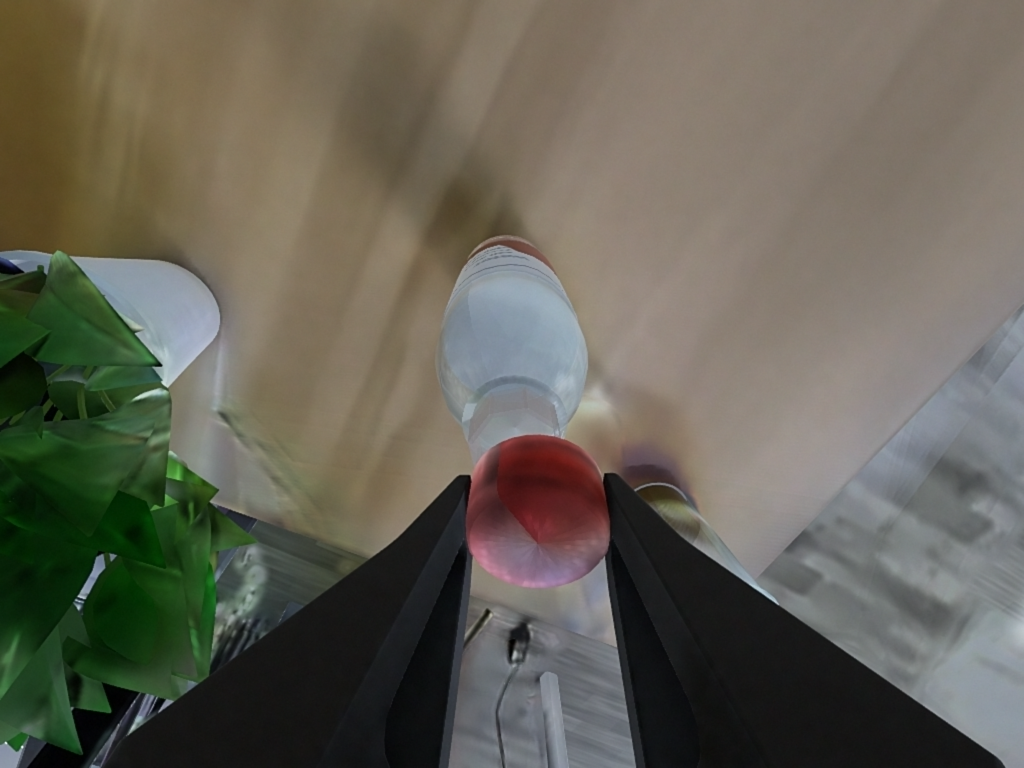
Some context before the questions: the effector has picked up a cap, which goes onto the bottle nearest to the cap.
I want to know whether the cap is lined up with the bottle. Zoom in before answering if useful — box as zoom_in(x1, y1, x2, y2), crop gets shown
zoom_in(410, 380, 620, 590)
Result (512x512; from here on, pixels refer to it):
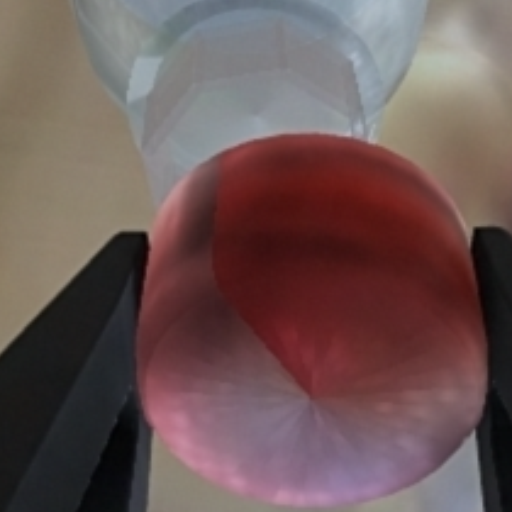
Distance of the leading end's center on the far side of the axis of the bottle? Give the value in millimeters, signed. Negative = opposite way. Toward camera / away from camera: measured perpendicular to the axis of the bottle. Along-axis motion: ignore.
0.5
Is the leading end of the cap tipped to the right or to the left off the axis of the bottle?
right
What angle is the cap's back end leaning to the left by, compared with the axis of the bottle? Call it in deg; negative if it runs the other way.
4
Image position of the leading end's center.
(309, 263)
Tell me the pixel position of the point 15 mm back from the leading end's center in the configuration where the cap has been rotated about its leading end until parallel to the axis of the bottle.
(322, 366)
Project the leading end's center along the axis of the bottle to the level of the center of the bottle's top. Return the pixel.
(299, 172)
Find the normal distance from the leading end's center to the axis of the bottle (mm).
4.6 mm
